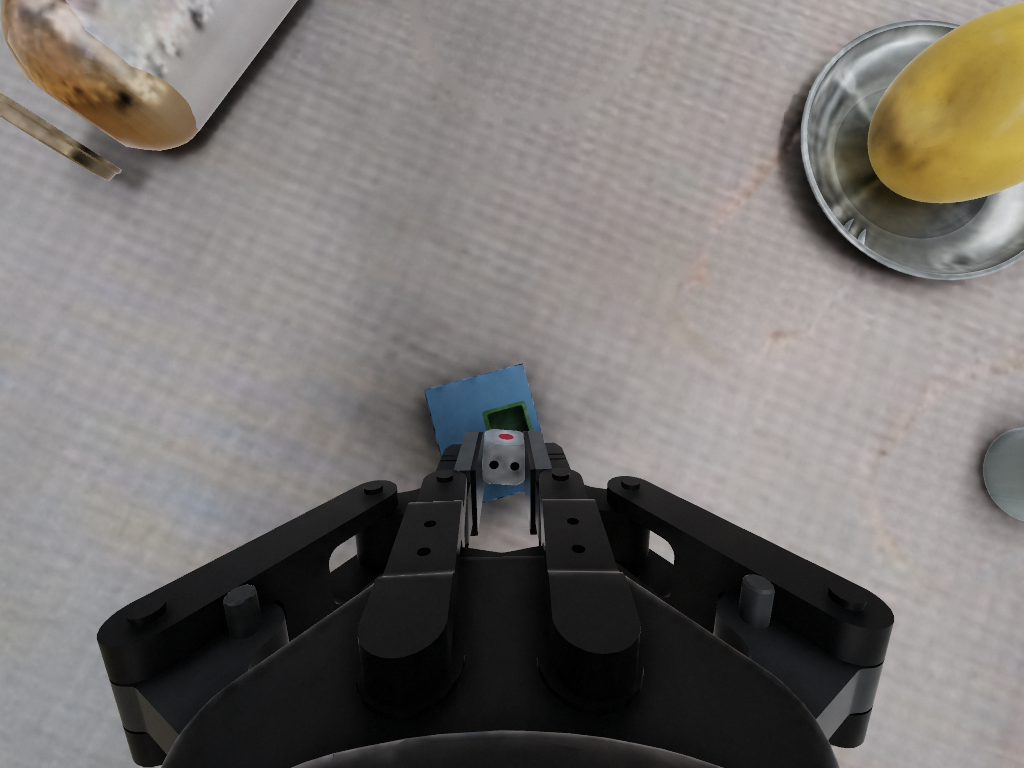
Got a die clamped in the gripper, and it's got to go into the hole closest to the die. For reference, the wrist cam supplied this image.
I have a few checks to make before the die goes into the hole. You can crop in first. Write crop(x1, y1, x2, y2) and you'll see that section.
crop(420, 350, 570, 500)
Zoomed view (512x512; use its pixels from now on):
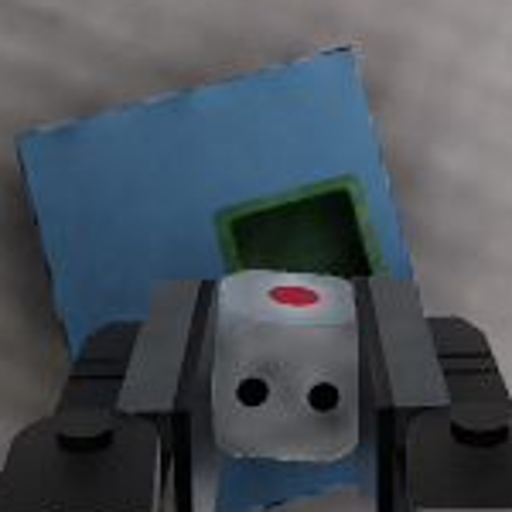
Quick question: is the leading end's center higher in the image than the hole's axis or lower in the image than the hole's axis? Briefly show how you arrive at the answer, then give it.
Leading end at [286, 334], hole at [303, 264]
Gap along the axis ≈ 21.1 mm
Pushed straight in, it lands at [286, 323]
Its miss has a component of 58.3 px toward the bottom of the picture
Scale that way ≈ 7.6 px/mm
Offset = 58.3 / 7.6 = 7.7 mm
Answer: Lower
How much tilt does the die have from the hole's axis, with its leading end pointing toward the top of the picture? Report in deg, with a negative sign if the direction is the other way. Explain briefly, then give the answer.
Leading end at [286, 334]
10 mm back along its center line: [287, 372]
If it were straight, that would be at [286, 341]
The difference has a component of 31.6 px toward the bottom of the picture
At about 9.21 px/mm, that's 31.6 / 9.21 = 3.4 mm
Its back end leans asin(3.4 / 10) = 20° that way, so its leading end points toward the top of the picture
Answer: 20
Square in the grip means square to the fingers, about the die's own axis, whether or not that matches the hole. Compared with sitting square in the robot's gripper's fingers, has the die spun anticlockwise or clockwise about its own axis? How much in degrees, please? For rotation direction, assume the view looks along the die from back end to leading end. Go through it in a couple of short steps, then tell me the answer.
Across its leading end, its midline runs from [216, 329] to [355, 340]
Square in the fingers, that would run from [216, 336] to [355, 333]
So it's rolled about 6° clockwise
Answer: 6 degrees clockwise
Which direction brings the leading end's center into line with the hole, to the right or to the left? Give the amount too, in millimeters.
2.3 mm right
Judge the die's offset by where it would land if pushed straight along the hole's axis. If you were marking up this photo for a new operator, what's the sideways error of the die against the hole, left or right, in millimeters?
Left, 2.3 mm
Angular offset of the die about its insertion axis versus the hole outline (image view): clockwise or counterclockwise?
clockwise
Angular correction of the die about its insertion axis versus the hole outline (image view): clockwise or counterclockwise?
counterclockwise
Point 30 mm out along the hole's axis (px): [306, 271]
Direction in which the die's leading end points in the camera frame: [-0.03, -0.26, 0.96]
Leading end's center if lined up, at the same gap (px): [305, 268]
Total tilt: 20 degrees
